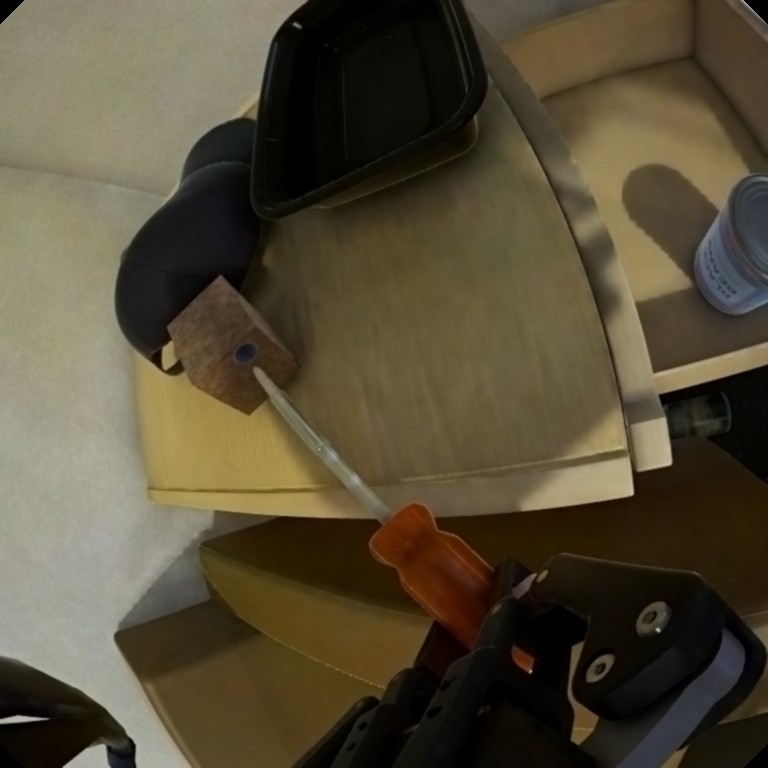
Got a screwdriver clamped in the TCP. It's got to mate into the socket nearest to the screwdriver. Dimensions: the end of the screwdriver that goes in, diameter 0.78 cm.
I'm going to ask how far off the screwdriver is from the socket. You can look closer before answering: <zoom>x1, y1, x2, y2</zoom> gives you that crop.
<zoom>180, 330, 300, 450</zoom>
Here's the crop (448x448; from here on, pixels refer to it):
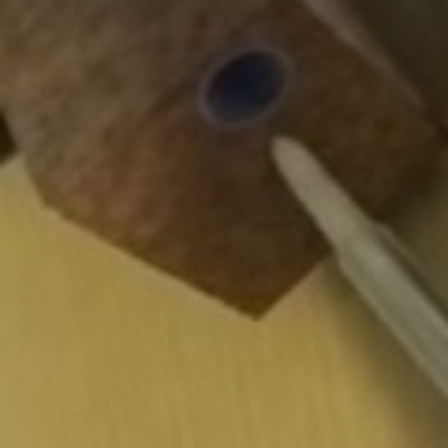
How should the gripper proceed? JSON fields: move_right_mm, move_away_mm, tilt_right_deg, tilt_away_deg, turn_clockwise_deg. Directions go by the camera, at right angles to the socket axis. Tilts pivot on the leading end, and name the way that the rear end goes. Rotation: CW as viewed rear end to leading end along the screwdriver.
{"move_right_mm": 0.4, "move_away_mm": 5.3, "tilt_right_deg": -5, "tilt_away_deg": -2, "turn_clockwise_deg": 0}
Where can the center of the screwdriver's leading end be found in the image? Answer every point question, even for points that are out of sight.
(276, 140)
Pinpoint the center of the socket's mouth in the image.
(246, 87)
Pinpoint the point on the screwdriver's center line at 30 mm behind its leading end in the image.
(399, 289)
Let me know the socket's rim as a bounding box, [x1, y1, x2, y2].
[204, 50, 287, 123]
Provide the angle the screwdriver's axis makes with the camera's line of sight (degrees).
52 deg
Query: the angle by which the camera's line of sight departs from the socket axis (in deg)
48 deg
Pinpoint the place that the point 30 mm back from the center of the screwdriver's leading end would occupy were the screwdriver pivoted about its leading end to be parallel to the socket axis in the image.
(381, 298)
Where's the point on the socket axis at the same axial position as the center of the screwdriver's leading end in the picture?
(292, 159)
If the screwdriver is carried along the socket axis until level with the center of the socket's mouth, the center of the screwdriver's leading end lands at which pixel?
(230, 68)
